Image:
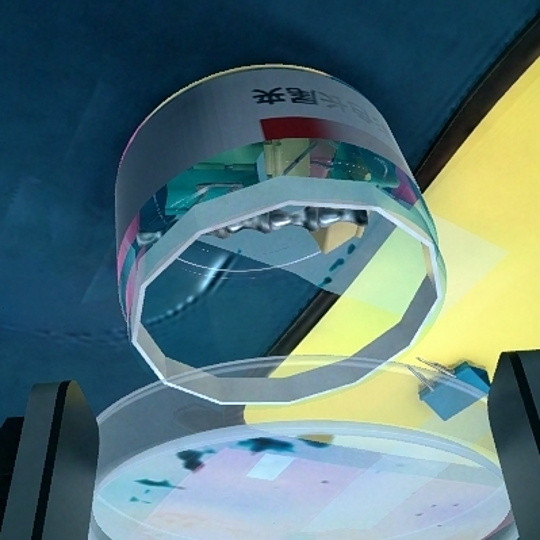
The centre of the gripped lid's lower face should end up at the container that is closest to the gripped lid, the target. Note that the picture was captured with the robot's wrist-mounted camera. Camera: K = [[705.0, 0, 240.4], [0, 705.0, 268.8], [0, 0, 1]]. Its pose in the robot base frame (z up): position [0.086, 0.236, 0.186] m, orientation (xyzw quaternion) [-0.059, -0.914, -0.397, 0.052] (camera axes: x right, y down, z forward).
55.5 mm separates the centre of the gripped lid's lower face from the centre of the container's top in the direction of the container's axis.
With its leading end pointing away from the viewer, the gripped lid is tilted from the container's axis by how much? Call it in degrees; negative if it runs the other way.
-1.5
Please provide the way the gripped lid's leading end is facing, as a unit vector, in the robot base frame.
[-0.15, -0.04, -0.99]
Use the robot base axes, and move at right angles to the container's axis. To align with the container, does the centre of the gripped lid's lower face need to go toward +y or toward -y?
+y
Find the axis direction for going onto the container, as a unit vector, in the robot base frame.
[0.00, 0.00, -1.00]
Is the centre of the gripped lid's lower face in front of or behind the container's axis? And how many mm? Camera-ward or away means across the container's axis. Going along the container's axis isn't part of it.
in front, 12.0 mm
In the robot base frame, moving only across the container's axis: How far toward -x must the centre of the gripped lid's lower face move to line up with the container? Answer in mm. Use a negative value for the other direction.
8.9
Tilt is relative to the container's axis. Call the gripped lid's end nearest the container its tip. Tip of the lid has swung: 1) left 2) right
2
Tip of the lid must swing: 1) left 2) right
1
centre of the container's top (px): x=290, y=318
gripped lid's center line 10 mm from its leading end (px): x=299, y=516
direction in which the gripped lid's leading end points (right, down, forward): [0.00, -0.76, 0.65]
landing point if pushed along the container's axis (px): x=259, y=299
